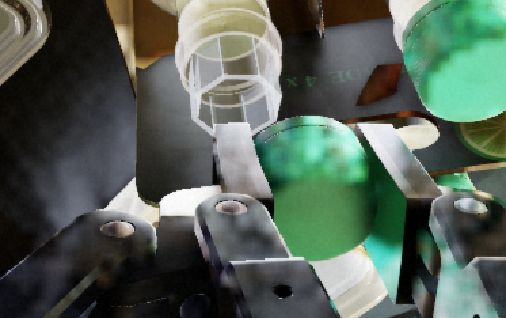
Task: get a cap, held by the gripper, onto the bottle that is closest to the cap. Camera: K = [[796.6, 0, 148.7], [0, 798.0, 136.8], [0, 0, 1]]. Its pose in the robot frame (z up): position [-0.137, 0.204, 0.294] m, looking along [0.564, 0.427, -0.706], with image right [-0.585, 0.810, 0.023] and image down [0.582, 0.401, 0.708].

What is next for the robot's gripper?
Swing the cap's rear end 8° farther from the camera, pivoting on its leading end. Shift the cap 11.9 mm left and 3.7 mm closer to the camera. Then guide it straight on.
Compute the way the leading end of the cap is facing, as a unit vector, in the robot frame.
[0.10, 0.09, -0.99]
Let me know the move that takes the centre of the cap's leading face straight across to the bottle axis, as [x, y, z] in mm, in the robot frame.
[6.5, -10.6, 0.0]
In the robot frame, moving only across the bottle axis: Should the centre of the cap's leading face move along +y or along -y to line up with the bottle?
-y
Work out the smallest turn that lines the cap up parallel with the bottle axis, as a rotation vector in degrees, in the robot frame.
[-5, 5, 0]
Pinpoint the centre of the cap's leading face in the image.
[302, 162]
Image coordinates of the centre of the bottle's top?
[236, 107]
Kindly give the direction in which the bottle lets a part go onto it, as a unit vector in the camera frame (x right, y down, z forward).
[-0.02, -0.71, 0.71]
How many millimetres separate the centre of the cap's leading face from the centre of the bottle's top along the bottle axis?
16.4 mm
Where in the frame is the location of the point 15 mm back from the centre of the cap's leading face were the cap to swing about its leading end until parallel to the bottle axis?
[314, 218]
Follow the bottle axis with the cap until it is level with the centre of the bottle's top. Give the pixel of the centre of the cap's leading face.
[290, 109]
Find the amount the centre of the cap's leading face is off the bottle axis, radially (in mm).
12.5 mm
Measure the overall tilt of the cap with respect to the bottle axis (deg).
8°
